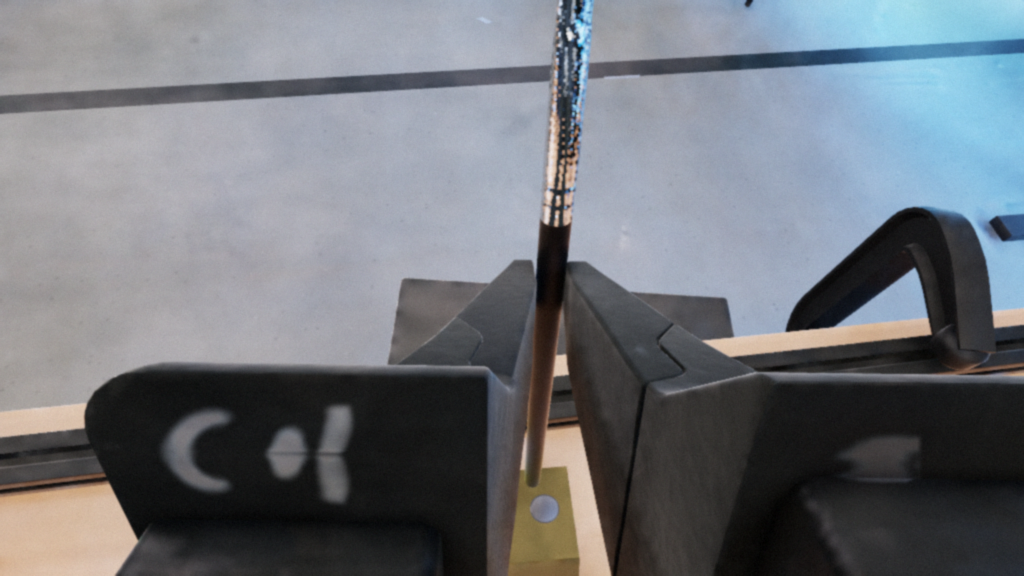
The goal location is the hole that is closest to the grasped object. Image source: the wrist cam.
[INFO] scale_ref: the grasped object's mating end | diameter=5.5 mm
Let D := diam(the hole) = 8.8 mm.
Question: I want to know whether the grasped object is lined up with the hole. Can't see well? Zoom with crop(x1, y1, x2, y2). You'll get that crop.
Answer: crop(460, 420, 590, 550)
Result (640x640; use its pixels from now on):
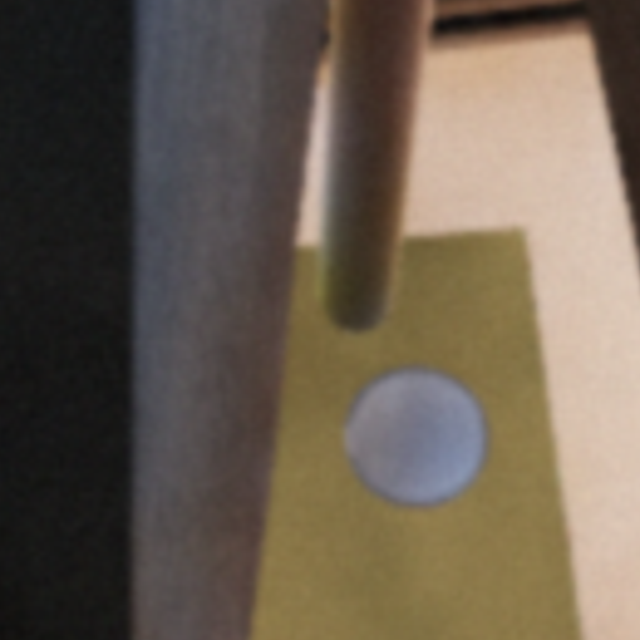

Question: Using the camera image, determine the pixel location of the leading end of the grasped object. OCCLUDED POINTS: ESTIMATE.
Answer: (354, 304)

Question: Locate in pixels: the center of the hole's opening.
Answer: (416, 435)

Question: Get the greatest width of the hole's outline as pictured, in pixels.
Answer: 133

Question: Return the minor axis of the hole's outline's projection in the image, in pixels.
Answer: 129

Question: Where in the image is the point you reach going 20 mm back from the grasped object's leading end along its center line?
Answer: (368, 148)

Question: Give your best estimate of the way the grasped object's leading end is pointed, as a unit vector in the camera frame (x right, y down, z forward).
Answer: [-0.02, 0.72, 0.70]

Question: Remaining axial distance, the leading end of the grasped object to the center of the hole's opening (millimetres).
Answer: 12.6 mm

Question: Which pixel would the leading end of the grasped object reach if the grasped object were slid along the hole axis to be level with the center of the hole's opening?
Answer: (361, 395)

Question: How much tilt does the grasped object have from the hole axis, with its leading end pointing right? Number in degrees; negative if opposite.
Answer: -4

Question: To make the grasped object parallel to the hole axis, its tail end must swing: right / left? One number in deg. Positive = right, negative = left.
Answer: -4

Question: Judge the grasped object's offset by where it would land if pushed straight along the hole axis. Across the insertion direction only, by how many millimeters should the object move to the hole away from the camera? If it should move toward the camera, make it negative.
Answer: -2.9 mm

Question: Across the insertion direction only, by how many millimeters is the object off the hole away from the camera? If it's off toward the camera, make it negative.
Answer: +2.9 mm

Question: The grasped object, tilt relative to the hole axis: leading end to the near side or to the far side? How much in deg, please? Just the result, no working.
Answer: 2° to the far side

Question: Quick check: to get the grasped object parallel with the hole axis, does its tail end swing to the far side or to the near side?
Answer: Far side
